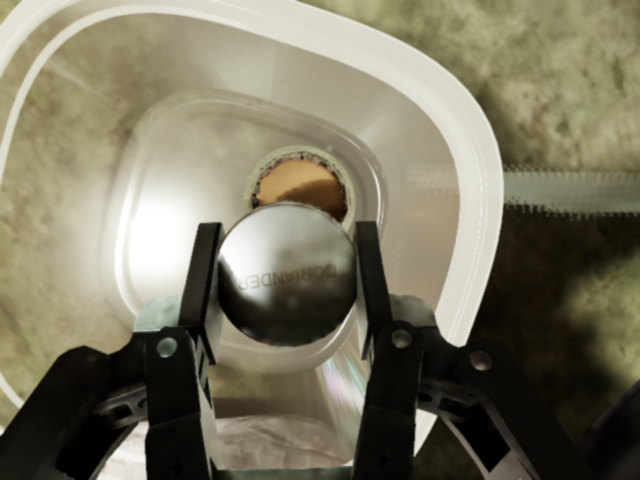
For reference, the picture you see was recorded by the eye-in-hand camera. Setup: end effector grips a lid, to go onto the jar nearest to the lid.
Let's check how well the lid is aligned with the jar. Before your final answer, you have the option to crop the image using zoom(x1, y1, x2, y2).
zoom(160, 10, 530, 380)
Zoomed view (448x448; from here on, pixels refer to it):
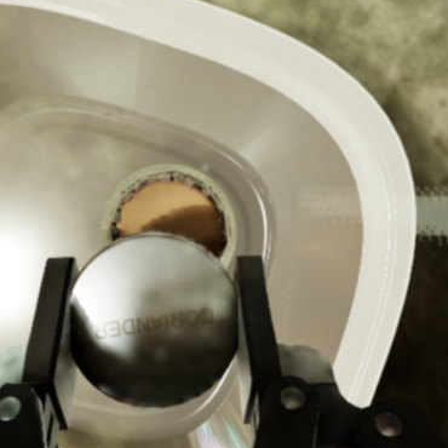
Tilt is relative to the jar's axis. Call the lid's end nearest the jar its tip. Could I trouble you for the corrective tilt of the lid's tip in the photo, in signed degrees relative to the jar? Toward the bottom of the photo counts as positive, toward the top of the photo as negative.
-4°
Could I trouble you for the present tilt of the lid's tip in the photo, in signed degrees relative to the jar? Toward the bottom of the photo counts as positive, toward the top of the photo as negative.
+4°
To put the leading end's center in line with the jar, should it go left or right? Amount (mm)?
Right, 3.5 mm
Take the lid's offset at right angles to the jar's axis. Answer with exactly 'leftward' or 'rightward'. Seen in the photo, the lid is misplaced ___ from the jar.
leftward
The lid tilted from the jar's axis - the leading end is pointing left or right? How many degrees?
0°
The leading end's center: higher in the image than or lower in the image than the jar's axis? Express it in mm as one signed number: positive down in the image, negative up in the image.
19.9
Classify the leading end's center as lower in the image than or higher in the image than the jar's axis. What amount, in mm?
Lower, 19.9 mm
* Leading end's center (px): x=155, y=313
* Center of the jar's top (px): x=168, y=237
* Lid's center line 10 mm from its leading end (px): x=153, y=319
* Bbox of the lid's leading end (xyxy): [72, 231, 237, 394]
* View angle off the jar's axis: 5°
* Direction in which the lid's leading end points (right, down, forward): [-0.03, -0.09, 1.00]
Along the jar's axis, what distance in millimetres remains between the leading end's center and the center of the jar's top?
Can't tell exactly from nearly end-on: roughly 4 to 21 mm. A side view would settle it.
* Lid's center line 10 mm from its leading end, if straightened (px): x=153, y=322
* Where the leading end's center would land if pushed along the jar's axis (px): x=156, y=307
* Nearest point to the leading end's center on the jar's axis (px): x=167, y=240
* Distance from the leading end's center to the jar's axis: 20.2 mm
